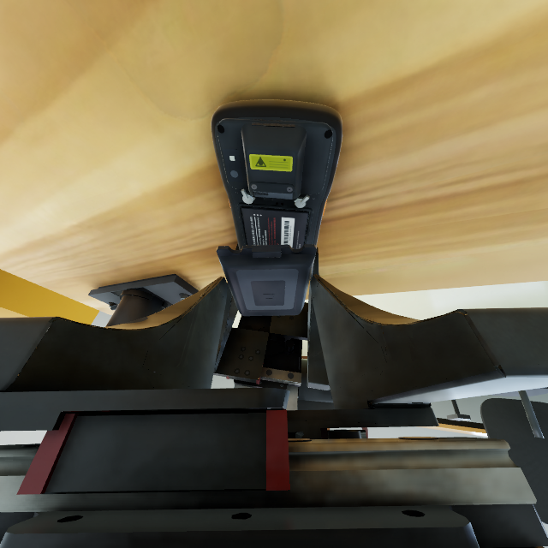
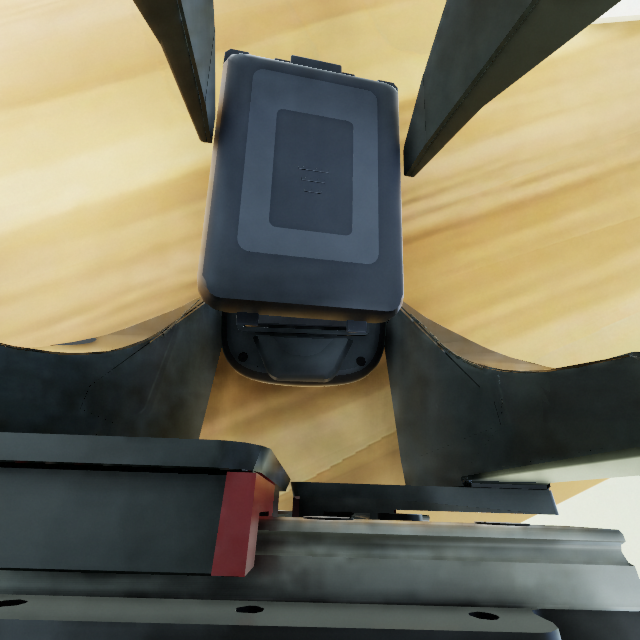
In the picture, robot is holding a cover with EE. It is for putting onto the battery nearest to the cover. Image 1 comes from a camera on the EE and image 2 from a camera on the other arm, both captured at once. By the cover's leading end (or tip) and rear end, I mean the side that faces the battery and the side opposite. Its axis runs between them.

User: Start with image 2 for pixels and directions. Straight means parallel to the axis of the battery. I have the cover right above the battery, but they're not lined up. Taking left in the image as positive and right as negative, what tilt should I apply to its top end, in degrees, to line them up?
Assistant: 8°
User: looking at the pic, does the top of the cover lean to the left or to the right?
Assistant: right
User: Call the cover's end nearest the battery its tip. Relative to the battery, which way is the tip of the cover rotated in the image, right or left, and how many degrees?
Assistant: Left, 8 degrees
